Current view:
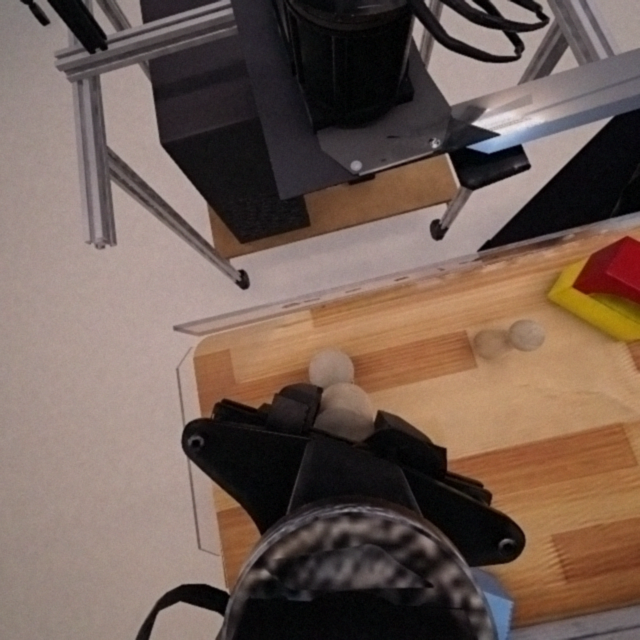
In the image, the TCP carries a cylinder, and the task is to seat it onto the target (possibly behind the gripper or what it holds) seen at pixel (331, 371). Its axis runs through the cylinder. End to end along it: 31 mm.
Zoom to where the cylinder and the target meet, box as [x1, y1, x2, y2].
[230, 300, 420, 490]
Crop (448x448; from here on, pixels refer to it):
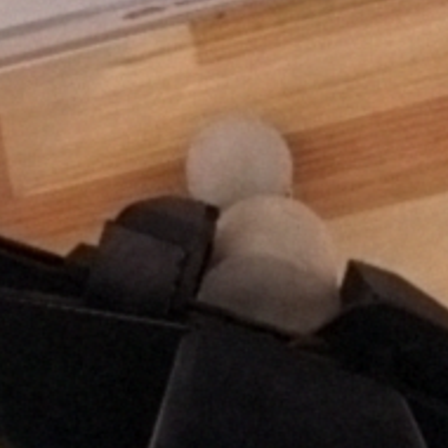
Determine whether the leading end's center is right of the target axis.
yes
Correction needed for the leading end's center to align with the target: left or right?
left
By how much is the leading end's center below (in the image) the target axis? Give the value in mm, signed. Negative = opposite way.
+19.5
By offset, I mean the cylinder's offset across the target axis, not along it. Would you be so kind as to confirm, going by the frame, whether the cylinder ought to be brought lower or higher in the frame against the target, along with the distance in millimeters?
Higher, 19.5 mm
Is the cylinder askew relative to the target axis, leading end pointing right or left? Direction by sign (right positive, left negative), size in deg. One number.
+2
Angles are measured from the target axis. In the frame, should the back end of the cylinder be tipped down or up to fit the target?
up
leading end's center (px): [271, 252]
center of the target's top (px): [238, 168]
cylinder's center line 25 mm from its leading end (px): [266, 308]
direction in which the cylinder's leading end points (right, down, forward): [0.12, -0.17, 0.98]
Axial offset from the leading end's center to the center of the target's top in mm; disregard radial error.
Unclear when looking along the axis: roughly 19 to 40 mm. A look from the side would help.
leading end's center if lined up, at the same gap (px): [233, 166]
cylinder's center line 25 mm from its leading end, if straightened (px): [269, 263]
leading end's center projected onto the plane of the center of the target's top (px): [272, 244]
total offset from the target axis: 21.3 mm
